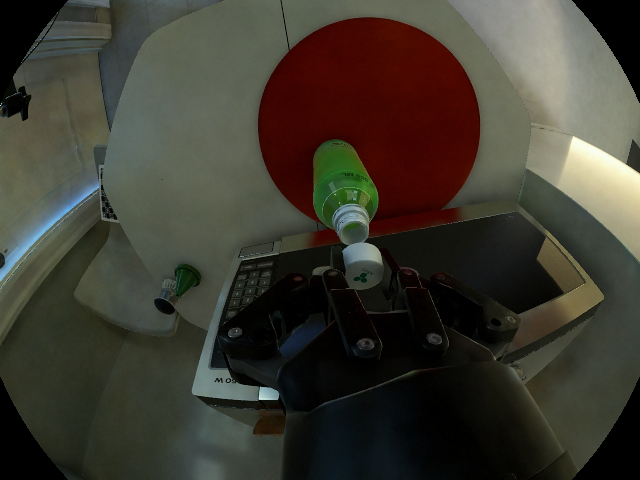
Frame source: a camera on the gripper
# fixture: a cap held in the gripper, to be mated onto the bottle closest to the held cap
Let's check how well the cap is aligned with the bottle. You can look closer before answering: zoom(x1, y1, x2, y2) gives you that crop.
zoom(290, 190, 390, 290)
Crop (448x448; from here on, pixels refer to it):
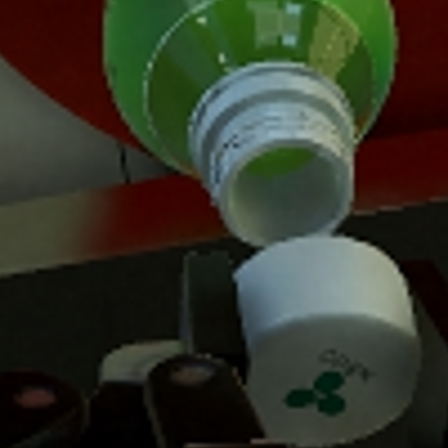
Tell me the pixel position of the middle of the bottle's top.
[286, 196]
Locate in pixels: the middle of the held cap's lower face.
[313, 305]
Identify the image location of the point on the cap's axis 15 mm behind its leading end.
[324, 374]
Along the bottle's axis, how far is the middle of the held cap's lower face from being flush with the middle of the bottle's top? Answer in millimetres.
30 mm
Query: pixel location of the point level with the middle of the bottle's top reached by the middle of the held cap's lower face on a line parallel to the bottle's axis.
[287, 196]
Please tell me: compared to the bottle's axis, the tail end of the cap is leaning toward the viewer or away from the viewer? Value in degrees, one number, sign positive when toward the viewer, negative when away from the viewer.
-2
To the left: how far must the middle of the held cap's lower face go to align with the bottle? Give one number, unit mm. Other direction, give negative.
0
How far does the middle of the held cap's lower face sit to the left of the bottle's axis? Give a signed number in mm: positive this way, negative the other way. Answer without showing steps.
0
